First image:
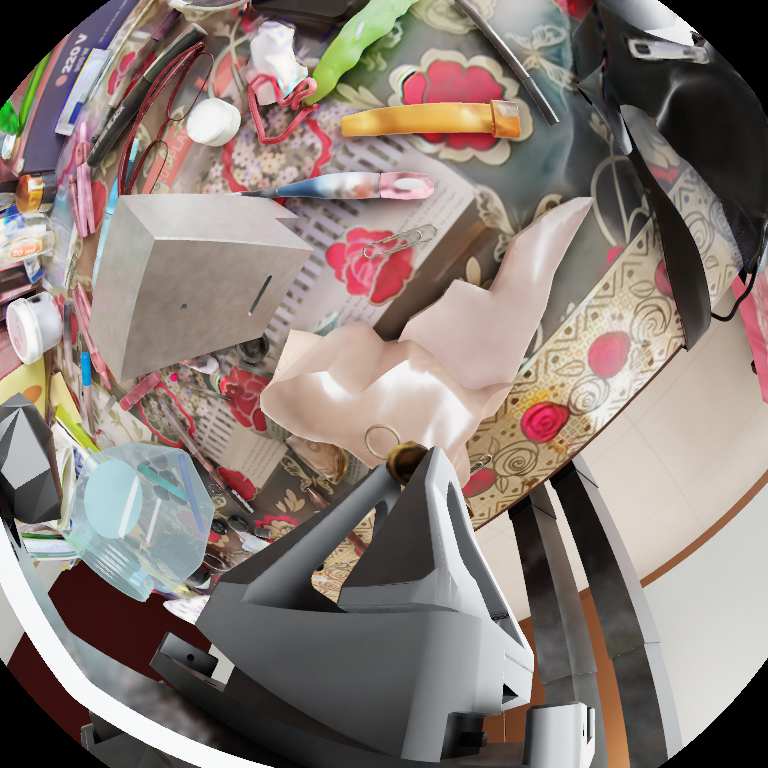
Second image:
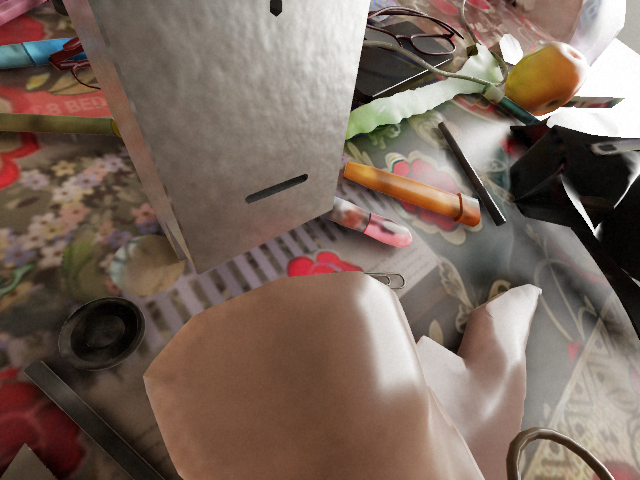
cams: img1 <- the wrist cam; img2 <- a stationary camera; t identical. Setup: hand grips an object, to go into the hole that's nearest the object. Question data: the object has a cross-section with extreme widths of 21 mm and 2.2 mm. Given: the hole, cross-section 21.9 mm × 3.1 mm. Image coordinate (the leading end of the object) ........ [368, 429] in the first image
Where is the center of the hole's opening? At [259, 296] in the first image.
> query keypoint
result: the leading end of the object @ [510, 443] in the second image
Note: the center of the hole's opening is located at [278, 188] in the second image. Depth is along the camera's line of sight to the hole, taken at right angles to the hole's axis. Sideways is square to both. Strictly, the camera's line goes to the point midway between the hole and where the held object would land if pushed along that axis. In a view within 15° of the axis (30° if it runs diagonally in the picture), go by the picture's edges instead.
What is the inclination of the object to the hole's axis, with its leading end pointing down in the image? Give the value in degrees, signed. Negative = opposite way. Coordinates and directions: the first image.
+1
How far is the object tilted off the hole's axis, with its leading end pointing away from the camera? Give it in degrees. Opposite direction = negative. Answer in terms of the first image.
+3
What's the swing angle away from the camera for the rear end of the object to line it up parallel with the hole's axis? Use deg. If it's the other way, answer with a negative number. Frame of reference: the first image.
+3
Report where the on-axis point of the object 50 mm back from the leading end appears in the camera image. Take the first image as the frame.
[463, 509]
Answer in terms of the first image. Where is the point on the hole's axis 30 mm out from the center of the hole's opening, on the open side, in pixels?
[306, 340]
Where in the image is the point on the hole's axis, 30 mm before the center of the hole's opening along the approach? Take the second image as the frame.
[347, 253]
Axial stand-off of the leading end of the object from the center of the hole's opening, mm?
72.1 mm
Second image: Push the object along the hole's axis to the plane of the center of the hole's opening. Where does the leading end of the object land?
[253, 183]
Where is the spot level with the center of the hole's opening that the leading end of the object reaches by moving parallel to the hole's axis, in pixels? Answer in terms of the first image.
[244, 311]
